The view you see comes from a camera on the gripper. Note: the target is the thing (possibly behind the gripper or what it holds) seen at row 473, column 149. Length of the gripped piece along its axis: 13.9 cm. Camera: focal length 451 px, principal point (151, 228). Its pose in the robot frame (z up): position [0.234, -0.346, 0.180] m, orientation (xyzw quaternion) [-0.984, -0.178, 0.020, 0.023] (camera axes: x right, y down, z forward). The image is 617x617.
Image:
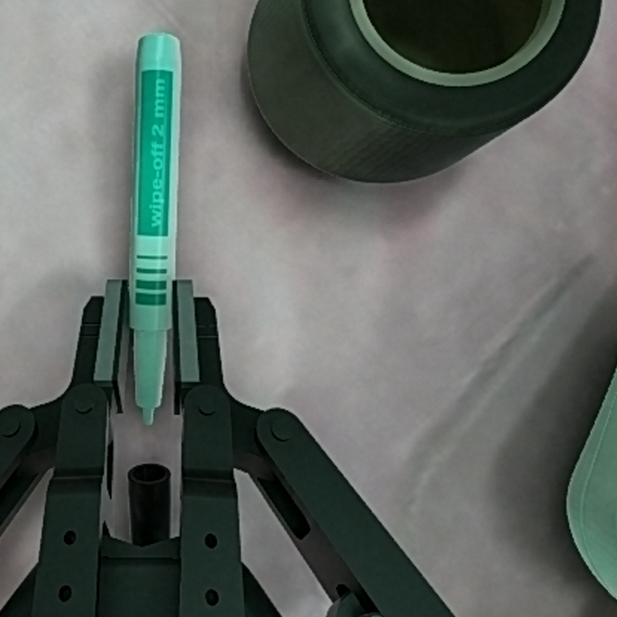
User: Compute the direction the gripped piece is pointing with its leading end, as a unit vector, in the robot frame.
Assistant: [0.32, -0.94, -0.10]
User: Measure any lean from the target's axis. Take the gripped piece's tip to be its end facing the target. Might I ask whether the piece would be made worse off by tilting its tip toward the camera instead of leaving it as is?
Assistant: No
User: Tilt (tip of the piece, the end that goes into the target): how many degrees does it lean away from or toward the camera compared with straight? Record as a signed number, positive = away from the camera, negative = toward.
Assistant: 5.9°
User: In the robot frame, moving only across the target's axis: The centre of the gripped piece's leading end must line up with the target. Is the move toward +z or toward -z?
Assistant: -z
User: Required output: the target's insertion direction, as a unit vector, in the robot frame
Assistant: [0.37, -0.93, 0.00]
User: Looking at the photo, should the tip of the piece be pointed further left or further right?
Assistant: It should be pointed further right.
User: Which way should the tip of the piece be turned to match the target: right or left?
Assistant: Right
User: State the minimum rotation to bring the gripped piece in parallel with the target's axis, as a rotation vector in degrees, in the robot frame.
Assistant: [-5, -2, 3]
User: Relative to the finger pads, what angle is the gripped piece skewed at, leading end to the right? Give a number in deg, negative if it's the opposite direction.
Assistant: -1.9
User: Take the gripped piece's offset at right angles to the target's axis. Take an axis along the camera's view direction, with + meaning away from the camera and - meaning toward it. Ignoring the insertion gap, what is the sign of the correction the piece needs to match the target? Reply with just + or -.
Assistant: +
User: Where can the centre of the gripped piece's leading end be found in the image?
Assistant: (147, 424)
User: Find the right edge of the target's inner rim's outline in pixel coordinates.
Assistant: (165, 472)
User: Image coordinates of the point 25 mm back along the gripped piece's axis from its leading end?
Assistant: (149, 357)
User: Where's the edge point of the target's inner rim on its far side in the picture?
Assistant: (148, 465)
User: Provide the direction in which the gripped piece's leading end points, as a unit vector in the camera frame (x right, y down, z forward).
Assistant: [-0.03, 1.00, 0.05]
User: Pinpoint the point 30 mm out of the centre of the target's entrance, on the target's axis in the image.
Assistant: (147, 390)
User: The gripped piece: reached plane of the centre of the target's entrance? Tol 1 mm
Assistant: no
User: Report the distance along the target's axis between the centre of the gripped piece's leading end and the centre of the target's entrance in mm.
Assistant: 18.3 mm
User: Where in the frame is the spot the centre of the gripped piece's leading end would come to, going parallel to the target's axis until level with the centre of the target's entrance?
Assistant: (148, 475)
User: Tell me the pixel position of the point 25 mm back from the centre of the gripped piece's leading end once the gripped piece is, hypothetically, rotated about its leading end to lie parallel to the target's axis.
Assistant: (146, 355)
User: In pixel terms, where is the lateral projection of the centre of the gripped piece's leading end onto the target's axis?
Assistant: (147, 422)
